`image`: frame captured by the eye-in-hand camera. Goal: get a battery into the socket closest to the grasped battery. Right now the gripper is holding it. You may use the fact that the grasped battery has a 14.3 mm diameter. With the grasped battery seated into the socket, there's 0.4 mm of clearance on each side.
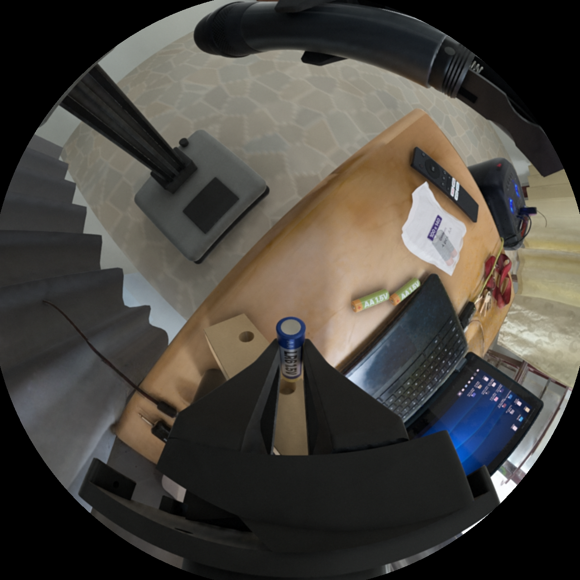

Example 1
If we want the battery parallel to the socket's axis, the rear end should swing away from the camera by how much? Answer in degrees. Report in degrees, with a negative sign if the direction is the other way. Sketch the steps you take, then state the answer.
If it were straight, the battery would be seen about 35° from end-on
It's seen about 26° from end-on
Its rear end leans 35 - 26 = 9° towards the camera, so its leading end points away from the camera
=> 9
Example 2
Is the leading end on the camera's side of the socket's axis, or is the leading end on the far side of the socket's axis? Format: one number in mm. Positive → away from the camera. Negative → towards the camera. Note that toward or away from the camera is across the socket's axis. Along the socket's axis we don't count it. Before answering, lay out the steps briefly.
Leading end at [291, 373], socket at [286, 386]
Gap along the axis ≈ 19.9 mm
Pushed straight in, it lands at [291, 388]
Its miss has a component of 2.3 px towards the camera
Scale that way ≈ 1.11 px/mm
Offset = 2.3 / 1.11 = 2.1 mm
=> -2.1
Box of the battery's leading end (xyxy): [281, 364, 302, 382]
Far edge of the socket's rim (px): [286, 377]
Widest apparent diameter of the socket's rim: 20 px
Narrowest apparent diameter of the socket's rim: 17 px
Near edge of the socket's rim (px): [286, 394]
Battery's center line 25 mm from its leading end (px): [291, 354]
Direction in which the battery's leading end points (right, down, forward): [0.02, 0.76, 0.65]
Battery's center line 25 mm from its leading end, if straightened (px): [291, 349]
